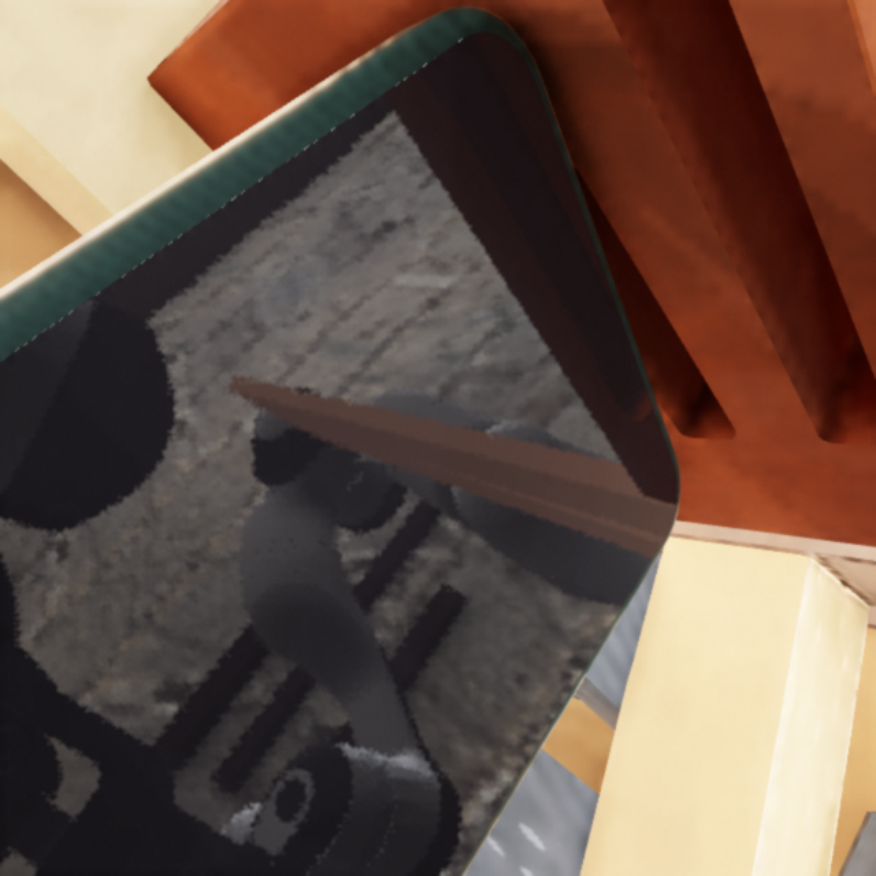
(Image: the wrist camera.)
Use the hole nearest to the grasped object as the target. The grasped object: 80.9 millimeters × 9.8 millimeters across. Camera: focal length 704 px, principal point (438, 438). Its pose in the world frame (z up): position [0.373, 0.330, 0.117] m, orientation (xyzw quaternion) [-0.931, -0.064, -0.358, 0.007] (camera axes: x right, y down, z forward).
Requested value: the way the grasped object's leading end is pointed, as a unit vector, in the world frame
[0.66, 0.75, 0.03]
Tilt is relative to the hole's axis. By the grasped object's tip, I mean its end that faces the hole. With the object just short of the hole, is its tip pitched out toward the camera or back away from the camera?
Back away from the camera
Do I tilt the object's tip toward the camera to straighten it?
Yes.
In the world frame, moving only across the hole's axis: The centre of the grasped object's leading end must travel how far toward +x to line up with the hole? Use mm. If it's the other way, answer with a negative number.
3.8
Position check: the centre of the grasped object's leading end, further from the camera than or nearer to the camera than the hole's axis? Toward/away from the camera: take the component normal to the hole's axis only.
nearer
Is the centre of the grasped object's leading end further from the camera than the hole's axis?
no
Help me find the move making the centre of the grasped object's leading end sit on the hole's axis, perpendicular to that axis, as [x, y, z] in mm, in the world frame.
[3.8, -2.0, -3.2]
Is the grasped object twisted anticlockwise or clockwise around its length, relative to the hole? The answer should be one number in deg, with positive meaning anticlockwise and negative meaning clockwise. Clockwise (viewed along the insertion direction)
-3
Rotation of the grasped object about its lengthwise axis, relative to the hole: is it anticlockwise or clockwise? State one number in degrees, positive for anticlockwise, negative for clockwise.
-3
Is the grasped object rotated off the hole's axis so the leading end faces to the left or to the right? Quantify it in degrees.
right, 11°
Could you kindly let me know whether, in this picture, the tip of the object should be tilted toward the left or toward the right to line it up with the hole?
The tip should be tilted toward the left.
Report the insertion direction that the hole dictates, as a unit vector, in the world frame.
[0.47, 0.88, 0.00]
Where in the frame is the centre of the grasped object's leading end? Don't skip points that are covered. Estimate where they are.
(596, 294)
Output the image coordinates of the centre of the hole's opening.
(609, 281)
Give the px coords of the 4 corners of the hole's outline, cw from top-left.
(418, 53), (484, 16), (741, 440), (683, 437)
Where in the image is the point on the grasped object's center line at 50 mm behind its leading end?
(367, 559)
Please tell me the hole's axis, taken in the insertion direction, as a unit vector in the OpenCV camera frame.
[0.45, -0.82, 0.36]
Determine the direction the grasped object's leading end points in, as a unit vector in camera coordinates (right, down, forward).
[0.59, -0.66, 0.46]
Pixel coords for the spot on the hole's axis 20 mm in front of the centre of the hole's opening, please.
(558, 386)
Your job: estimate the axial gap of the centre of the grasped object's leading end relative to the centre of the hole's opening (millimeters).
7.2 mm
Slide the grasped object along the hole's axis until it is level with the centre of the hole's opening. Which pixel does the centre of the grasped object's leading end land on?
(614, 257)
